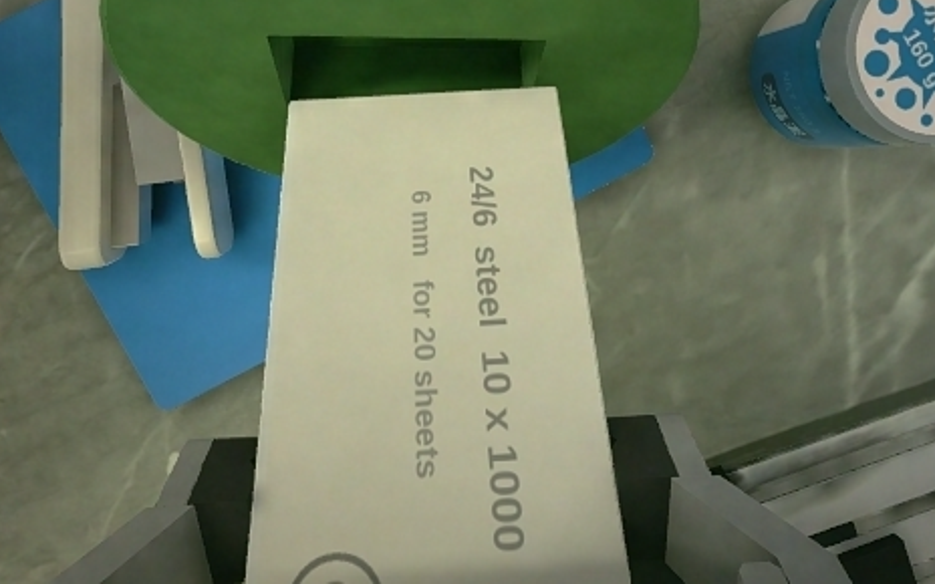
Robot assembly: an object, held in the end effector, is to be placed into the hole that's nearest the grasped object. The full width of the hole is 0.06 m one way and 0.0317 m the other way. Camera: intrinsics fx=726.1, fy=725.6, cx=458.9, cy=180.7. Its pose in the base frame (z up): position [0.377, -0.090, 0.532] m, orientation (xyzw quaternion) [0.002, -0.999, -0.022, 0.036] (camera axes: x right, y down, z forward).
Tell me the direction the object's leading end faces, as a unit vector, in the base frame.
[0.01, -0.83, -0.56]
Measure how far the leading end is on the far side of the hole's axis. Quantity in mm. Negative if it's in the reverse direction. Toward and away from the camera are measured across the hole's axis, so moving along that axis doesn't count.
6.7
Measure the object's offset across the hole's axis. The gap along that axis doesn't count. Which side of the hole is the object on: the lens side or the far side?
the far side
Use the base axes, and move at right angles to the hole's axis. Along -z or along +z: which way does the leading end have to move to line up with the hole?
+z
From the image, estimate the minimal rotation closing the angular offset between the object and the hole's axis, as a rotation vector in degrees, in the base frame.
[-6, 0, -1]
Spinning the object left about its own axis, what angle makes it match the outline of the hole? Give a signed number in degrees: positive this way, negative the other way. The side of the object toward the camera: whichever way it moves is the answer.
-5
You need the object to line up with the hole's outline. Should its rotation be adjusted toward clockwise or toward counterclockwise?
It should be adjusted toward clockwise.
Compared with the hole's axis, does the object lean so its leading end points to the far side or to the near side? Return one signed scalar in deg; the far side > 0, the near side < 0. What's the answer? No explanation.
6
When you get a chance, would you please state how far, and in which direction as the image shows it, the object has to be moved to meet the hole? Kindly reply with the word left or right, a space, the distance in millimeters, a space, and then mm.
left 4.4 mm
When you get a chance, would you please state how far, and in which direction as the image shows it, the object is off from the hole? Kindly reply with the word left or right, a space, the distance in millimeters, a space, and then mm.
right 4.4 mm
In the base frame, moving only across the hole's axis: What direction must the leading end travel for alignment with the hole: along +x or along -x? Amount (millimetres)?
+x, 4.5 mm
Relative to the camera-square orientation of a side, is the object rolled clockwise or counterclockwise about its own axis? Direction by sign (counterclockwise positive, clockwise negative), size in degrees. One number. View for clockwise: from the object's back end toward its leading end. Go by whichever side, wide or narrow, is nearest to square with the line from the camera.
3
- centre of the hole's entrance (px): (408, 78)
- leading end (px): (427, 132)
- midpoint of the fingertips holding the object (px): (437, 449)
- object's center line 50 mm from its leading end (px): (433, 336)
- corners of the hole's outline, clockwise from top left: (266, 35), (546, 39), (525, 114), (288, 112)
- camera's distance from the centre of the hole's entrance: 17.2 cm
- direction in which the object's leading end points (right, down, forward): [-0.05, -0.85, 0.52]
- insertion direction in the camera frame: [-0.03, -0.90, 0.43]
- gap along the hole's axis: 10.6 mm
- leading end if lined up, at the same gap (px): (408, 117)
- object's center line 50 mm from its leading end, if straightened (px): (429, 343)
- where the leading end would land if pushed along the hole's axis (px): (426, 94)
